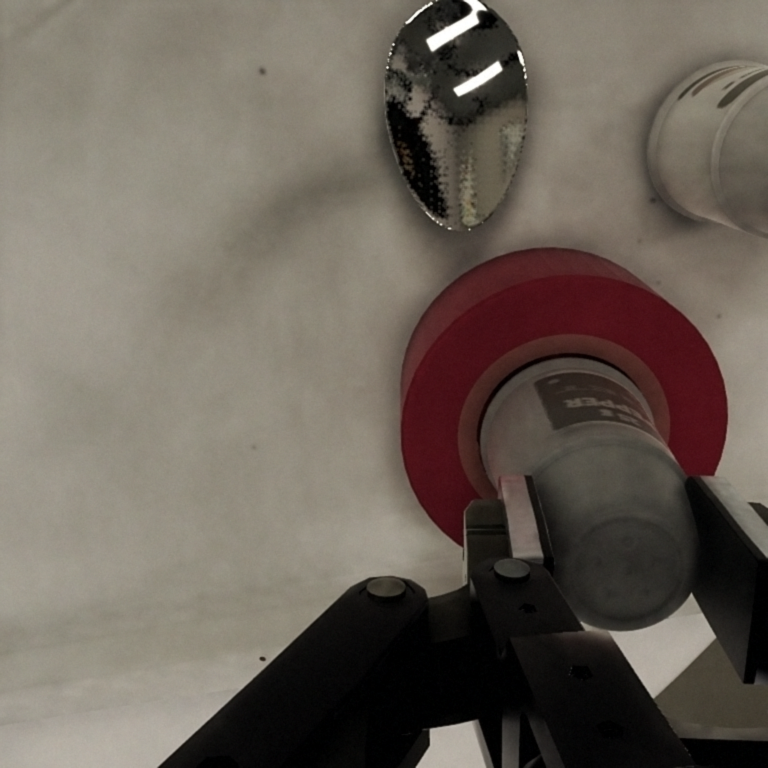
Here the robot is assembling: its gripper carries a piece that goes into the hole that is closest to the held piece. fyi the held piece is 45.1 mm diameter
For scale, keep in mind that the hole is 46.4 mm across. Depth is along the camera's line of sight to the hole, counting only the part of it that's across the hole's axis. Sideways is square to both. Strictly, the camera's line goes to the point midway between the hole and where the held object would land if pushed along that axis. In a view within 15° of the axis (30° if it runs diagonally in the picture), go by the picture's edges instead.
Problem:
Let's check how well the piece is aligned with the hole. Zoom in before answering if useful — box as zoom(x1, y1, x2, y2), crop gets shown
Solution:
zoom(358, 310, 768, 720)
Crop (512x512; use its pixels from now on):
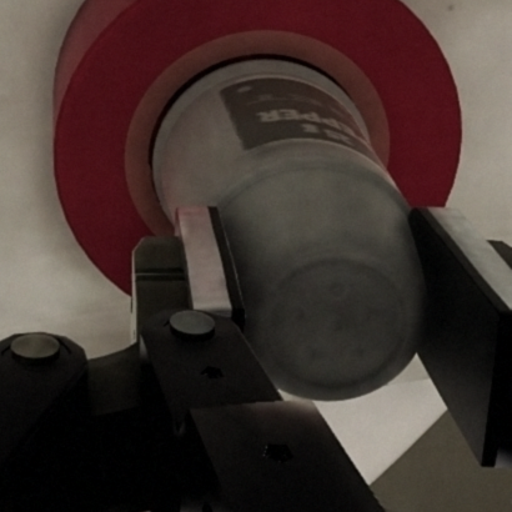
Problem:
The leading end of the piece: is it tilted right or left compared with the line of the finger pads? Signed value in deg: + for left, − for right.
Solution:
0.0
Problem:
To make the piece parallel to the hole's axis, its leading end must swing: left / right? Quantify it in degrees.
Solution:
0.3 deg left
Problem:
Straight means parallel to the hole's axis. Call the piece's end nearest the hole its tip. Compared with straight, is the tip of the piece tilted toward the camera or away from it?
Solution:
The tip is tilted 6.0° away from the camera.
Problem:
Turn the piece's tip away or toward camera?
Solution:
toward
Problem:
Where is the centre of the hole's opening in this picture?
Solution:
(256, 156)
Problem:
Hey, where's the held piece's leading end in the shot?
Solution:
(259, 162)
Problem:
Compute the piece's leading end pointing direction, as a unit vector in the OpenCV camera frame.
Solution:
[0.07, -0.25, 0.97]
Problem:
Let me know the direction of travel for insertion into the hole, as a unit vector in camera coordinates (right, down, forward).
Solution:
[0.02, -0.34, 0.94]
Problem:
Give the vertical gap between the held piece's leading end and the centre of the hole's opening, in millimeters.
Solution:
3.4
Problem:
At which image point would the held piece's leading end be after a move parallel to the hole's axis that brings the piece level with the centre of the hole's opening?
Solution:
(256, 156)
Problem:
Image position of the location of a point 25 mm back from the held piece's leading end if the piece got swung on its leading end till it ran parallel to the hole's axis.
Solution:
(285, 216)
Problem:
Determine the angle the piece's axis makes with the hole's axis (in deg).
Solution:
6.0
